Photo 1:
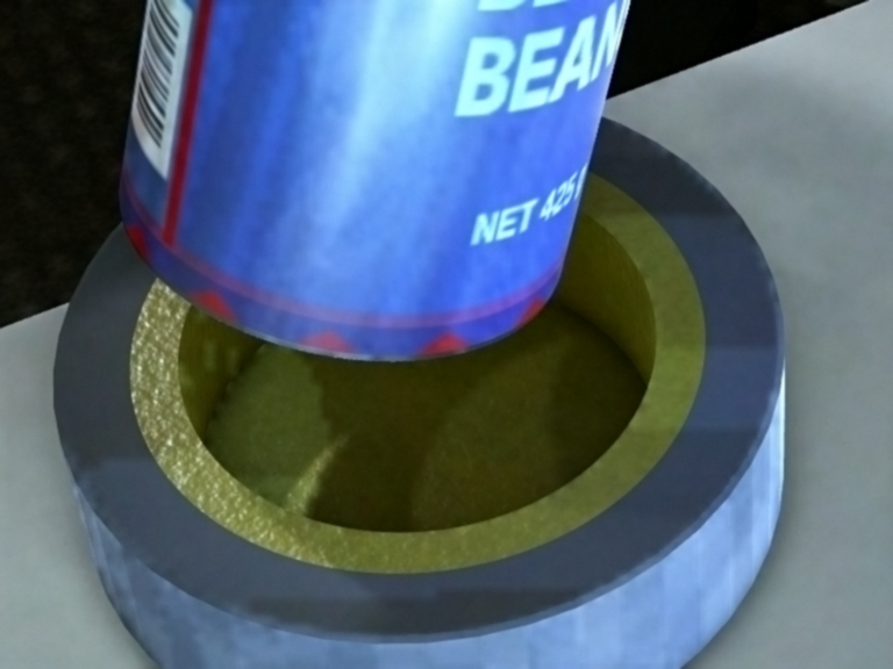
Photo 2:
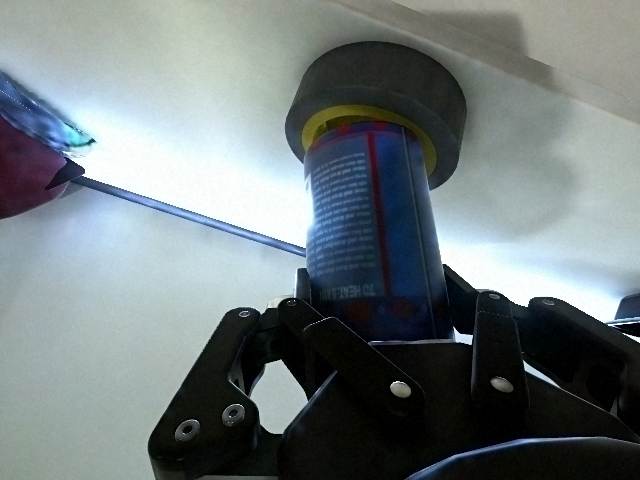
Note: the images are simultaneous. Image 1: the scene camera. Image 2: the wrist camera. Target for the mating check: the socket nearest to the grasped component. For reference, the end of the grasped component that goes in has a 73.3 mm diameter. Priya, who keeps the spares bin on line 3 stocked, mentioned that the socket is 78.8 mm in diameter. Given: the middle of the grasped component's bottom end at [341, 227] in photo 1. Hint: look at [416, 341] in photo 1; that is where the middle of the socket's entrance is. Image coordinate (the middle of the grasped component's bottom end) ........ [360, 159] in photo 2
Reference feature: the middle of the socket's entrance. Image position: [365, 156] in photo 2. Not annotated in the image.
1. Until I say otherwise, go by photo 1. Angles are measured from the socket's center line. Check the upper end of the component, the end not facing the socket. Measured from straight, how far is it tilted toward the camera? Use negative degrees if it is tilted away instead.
-11°
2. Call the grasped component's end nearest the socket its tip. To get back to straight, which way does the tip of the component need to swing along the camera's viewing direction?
Away from the camera
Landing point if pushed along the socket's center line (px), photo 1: [350, 286]
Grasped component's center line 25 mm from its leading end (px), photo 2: [364, 195]
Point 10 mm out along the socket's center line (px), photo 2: [361, 168]
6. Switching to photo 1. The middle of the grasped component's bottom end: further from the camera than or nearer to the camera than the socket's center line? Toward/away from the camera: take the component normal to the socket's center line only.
Further
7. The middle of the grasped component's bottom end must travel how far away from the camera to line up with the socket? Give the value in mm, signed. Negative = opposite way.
-14.1
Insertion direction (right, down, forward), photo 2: [0.29, -0.92, 0.27]
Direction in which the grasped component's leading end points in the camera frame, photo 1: [-0.18, 0.79, 0.58]
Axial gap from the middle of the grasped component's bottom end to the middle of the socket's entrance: 14.6 mm
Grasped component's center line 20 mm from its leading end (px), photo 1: [361, 125]
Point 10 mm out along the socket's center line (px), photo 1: [410, 301]
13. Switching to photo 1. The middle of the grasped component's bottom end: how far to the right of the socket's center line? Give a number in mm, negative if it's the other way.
-9.5
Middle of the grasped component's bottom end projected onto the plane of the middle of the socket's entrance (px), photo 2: [366, 141]
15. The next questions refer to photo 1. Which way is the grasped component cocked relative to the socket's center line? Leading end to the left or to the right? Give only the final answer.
Left
